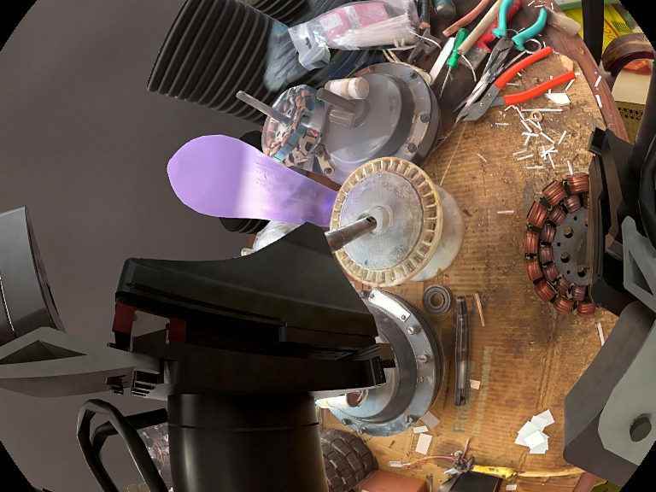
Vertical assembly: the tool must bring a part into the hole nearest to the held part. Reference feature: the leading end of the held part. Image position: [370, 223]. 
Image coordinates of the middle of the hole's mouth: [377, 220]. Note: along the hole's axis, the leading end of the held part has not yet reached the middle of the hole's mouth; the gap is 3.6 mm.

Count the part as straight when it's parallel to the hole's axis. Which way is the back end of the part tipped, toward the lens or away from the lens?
Toward the lens
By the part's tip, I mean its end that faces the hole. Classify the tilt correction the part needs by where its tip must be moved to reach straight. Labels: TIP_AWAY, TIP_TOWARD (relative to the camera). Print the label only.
TIP_TOWARD
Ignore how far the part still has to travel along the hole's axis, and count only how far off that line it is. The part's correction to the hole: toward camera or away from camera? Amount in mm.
Toward camera, 4.5 mm.
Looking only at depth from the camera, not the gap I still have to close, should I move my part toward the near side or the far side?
Toward the near side.
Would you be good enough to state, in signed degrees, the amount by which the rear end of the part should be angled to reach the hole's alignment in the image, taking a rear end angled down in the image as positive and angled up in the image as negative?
-15°
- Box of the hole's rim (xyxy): [365, 205, 389, 234]
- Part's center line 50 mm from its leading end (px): [346, 234]
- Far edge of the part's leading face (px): [363, 222]
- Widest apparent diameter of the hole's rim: 29 px
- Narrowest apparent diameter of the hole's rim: 23 px
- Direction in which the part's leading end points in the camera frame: [0.51, -0.25, 0.82]
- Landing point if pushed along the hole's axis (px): [372, 223]
